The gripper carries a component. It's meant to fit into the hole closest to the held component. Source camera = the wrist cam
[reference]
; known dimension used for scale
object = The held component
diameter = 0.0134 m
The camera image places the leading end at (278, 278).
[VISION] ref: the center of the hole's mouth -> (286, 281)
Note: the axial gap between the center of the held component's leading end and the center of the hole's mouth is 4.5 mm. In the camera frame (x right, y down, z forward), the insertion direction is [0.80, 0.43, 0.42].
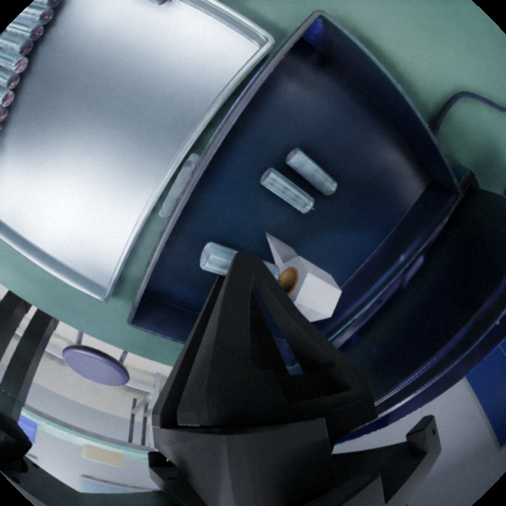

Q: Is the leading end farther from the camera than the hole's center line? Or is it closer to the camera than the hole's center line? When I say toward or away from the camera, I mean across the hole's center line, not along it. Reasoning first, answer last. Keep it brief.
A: Leading end at (278, 278), hole at (286, 281)
Gap along the axis ≈ 4.5 mm
Pushed straight in, it lands at (284, 281)
Its miss has a component of 2.0 px farther from the camera
Scale that way ≈ 1.01 px/mm
Offset = 2.0 / 1.01 = 2.0 mm
Final answer: farther
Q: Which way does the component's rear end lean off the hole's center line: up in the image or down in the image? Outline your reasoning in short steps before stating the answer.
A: Leading end at (278, 278)
30 mm back along its center line: (232, 263)
If it were straight, that would be at (233, 255)
The difference has a component of 7.7 px down in the image
At about 2.01 px/mm, that's 7.7 / 2.01 = 3.8 mm
Its rear end leans asin(3.8 / 30) = 7° that way, so its leading end points up in the image
Final answer: down
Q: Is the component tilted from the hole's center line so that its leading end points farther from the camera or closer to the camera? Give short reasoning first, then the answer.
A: If it were straight, the component would be seen about 57° from end-on
It's seen about 53° from end-on
Its rear end leans 57 - 53 = 4° closer to the camera, so its leading end points farther from the camera
Final answer: farther
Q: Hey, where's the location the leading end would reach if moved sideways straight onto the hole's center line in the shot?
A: (280, 278)
